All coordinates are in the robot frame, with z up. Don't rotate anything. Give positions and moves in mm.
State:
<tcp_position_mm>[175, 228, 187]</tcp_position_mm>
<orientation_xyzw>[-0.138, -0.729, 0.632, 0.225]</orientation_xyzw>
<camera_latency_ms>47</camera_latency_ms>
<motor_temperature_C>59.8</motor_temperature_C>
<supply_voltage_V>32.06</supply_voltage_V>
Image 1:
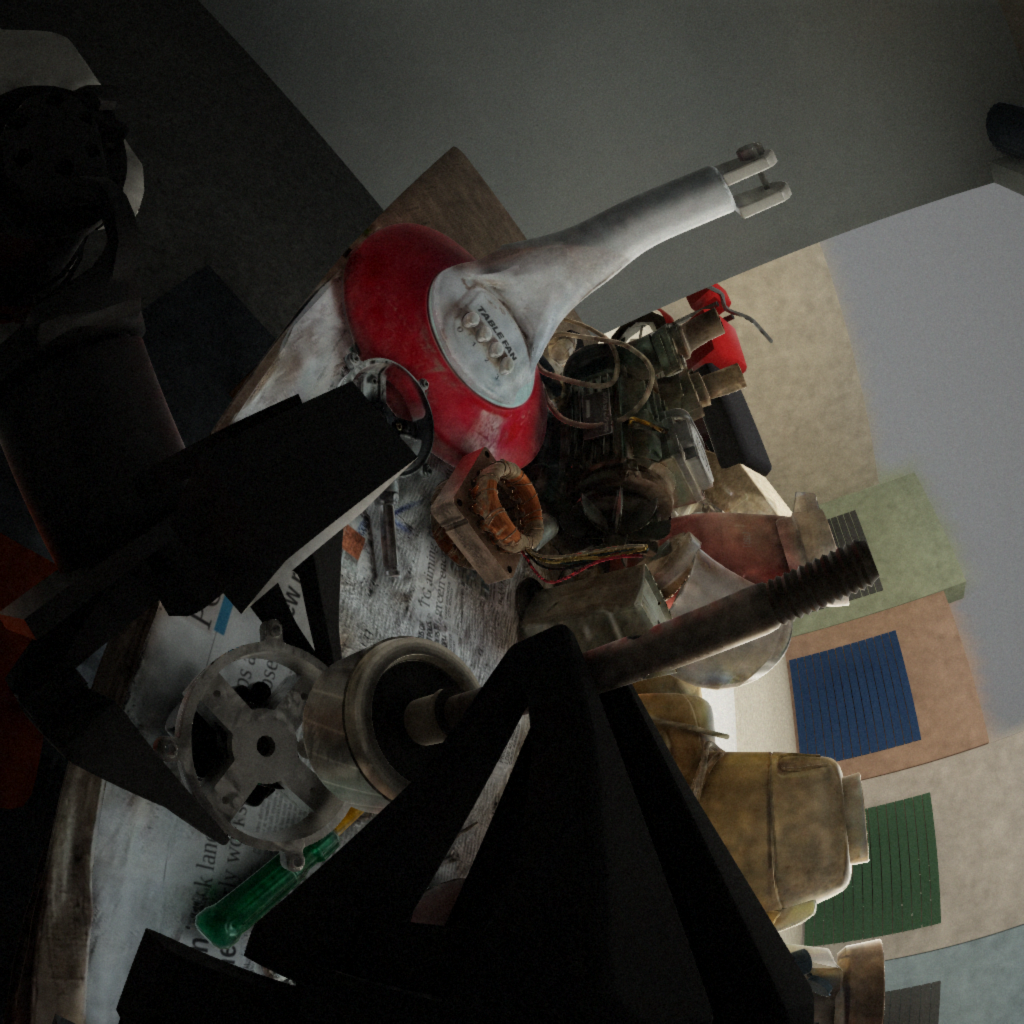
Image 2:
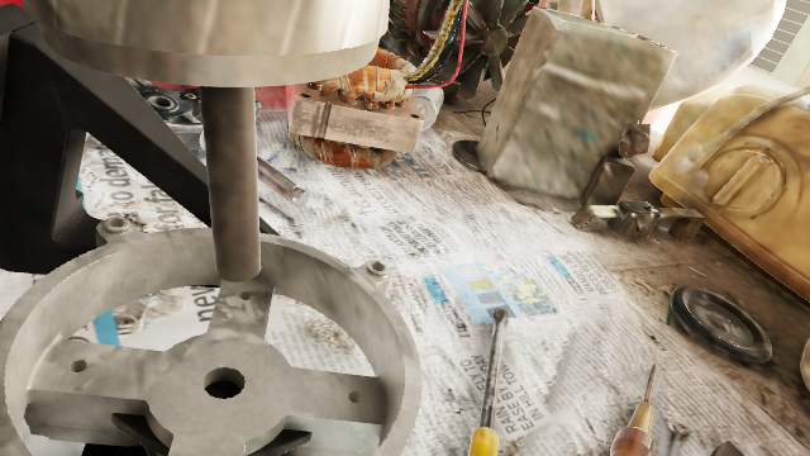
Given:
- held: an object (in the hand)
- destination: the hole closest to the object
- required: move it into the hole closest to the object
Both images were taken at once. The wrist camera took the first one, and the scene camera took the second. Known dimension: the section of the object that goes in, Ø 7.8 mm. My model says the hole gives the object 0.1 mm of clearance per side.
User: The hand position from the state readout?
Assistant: [175, 228, 187]
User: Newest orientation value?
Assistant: [-0.138, -0.729, 0.632, 0.225]
